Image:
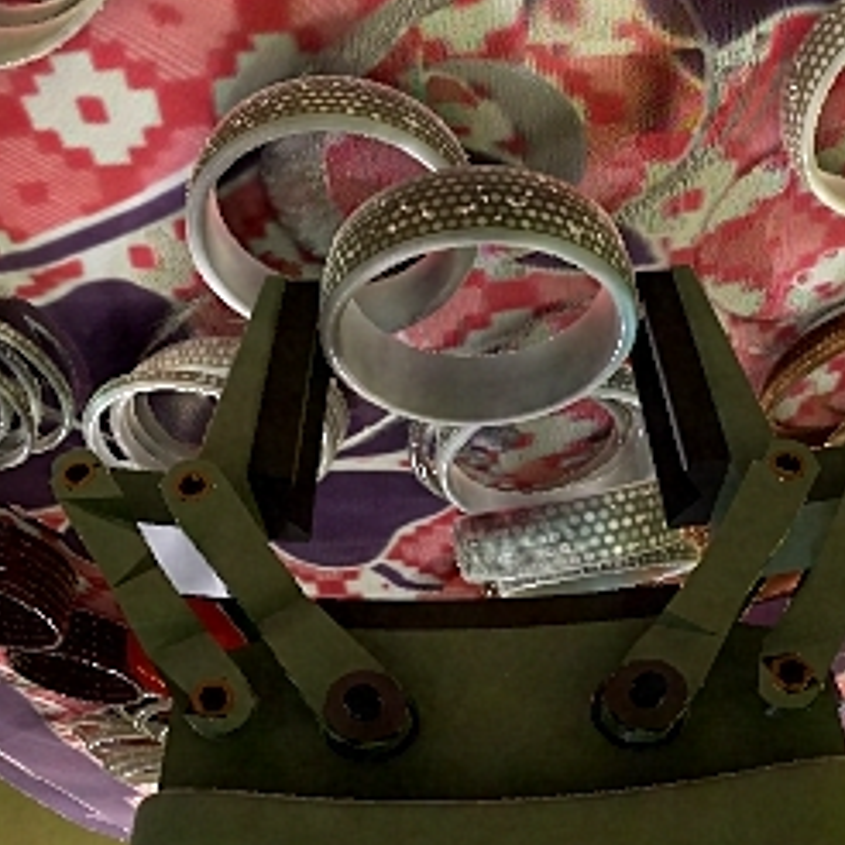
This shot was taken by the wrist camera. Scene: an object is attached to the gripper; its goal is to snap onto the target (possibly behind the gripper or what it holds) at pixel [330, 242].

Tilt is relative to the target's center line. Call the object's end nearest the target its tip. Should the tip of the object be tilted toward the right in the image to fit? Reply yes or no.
no

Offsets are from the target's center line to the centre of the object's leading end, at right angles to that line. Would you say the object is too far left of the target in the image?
No

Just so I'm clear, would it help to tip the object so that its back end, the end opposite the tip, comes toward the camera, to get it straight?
Yes

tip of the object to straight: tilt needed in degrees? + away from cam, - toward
+6.0°

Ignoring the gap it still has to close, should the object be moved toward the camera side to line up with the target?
Yes

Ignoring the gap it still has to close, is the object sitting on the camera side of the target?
No
